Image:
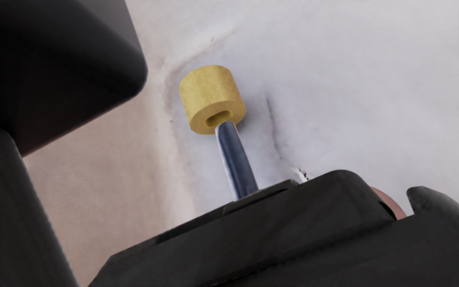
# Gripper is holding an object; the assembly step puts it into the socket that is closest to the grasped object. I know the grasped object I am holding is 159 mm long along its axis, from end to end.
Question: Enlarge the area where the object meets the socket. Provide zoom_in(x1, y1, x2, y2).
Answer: zoom_in(170, 90, 310, 230)
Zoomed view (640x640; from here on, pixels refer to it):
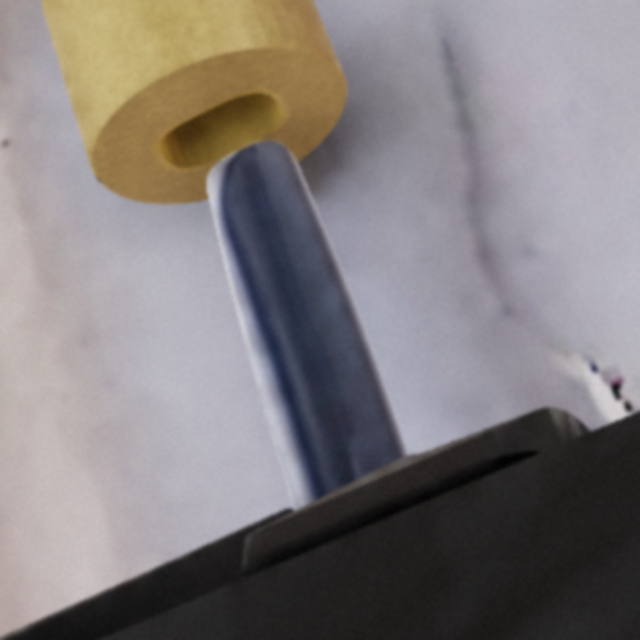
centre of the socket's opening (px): (221, 131)
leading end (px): (245, 156)
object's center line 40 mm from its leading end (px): (327, 405)
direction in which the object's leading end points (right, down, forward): [-0.25, -0.76, 0.59]
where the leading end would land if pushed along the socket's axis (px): (232, 118)

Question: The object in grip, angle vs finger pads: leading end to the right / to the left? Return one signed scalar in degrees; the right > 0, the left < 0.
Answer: -1

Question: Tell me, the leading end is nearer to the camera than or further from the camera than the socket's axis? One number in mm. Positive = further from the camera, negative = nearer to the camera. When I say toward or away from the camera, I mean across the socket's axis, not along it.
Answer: -2.3

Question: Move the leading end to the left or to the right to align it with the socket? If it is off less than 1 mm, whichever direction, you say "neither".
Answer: left

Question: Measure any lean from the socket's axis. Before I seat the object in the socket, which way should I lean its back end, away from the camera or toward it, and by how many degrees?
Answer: Away from the camera, by 11 degrees.

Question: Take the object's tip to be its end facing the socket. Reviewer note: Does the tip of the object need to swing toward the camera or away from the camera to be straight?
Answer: The tip needs to swing 11° toward the camera.

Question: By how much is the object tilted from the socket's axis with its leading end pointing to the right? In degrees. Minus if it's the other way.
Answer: 1
